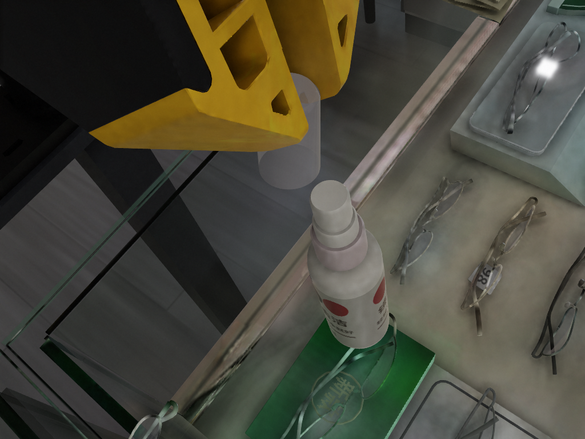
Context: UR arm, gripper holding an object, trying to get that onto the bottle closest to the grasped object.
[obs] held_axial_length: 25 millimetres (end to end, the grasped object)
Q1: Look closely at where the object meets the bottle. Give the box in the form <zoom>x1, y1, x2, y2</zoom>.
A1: <zoom>210, 90, 420, 300</zoom>
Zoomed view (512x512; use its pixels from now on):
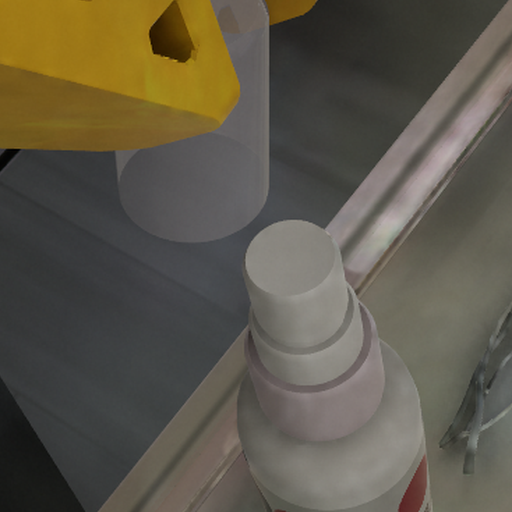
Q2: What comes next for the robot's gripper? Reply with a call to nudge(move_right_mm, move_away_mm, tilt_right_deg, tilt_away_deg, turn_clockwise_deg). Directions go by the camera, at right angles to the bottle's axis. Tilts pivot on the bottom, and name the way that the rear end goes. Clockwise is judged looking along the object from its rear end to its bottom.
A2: nudge(8.9, 5.2, -9, -4, 0)
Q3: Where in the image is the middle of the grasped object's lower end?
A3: (193, 185)
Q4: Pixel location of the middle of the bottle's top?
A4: (290, 256)
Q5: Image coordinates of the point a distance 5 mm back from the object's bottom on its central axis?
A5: (192, 153)
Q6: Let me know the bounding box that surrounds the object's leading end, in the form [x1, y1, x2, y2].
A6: [118, 131, 268, 242]
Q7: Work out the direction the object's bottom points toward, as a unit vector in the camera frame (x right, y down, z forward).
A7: [0.03, 0.60, 0.80]
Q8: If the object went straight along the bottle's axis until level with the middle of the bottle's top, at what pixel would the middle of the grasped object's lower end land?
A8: (230, 307)
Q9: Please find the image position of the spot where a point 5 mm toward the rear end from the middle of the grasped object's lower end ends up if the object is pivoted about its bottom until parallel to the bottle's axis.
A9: (185, 157)
